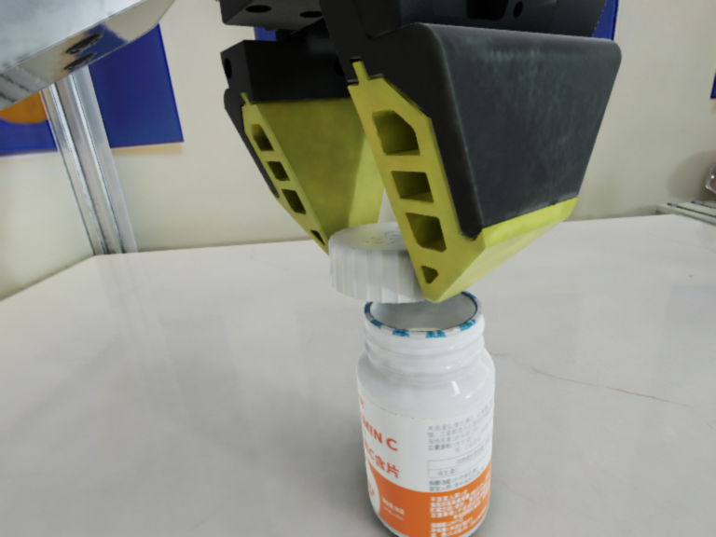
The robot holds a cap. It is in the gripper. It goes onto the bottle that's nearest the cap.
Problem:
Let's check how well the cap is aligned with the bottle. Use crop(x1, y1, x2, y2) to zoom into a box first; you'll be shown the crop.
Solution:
crop(220, 90, 540, 410)
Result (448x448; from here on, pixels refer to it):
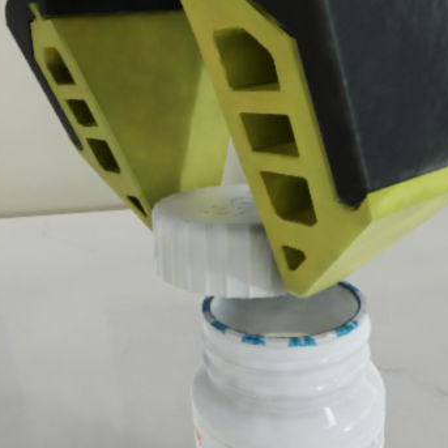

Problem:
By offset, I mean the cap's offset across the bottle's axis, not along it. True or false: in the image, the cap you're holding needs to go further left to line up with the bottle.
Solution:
False

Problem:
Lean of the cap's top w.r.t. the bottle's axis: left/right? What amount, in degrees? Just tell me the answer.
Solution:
right, 2.1°

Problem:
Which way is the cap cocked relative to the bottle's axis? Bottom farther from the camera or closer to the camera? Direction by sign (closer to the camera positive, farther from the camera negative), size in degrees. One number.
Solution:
2.6

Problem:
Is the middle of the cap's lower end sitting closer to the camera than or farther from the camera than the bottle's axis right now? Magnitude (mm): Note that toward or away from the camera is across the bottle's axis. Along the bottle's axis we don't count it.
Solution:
farther, 11 mm
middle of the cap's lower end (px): [244, 264]
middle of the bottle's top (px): [282, 300]
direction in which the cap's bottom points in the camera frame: [0.04, 0.95, 0.30]
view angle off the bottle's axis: 64.2°
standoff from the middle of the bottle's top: 4 mm
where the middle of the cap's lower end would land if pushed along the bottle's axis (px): [244, 280]
